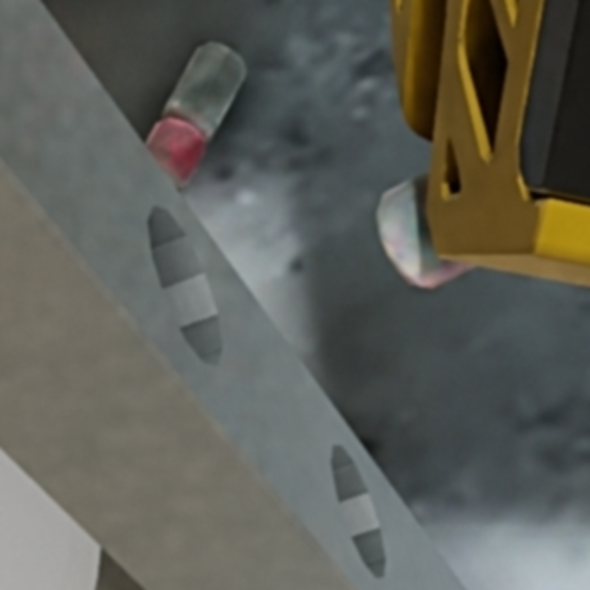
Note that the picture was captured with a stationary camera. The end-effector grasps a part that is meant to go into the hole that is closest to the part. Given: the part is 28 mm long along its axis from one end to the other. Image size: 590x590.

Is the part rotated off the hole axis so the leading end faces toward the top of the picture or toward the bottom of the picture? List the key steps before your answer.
Leading end at [397, 246]
10 mm back along its center line: [508, 189]
If it were straight, that would be at [516, 201]
The difference has a component of 14.5 px toward the top of the picture
At about 12.99 px/mm, that's 14.5 / 12.99 = 1.1 mm
Its back end leans asin(1.1 / 10) = 6° that way, so its leading end points toward the bottom of the picture
Answer: Down
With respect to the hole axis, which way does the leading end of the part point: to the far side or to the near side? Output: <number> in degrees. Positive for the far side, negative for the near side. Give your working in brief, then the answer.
Leading end at [397, 246]
10 mm back along its center line: [508, 189]
If it were straight, that would be at [516, 201]
The difference has a component of 1.7 px to the near side
At about 1.3 px/mm, that's 1.7 / 1.3 = 1.3 mm
Its back end leans asin(1.3 / 10) = 7° that way, so its leading end points to the far side
Answer: 7
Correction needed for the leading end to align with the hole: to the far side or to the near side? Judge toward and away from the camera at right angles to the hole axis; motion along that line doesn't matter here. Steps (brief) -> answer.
Leading end at [397, 246], hole at [185, 285]
Gap along the axis ≈ 18.8 mm
Pushed straight in, it lands at [181, 326]
Its miss has a component of 18.6 px to the near side
Scale that way ≈ 3.3 px/mm
Offset = 18.6 / 3.3 = 5.6 mm
Answer: Far side
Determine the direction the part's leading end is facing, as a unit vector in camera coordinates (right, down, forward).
[-0.85, 0.40, 0.35]
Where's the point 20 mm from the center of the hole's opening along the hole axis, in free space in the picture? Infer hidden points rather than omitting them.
[408, 202]
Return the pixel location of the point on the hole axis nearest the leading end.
[394, 207]
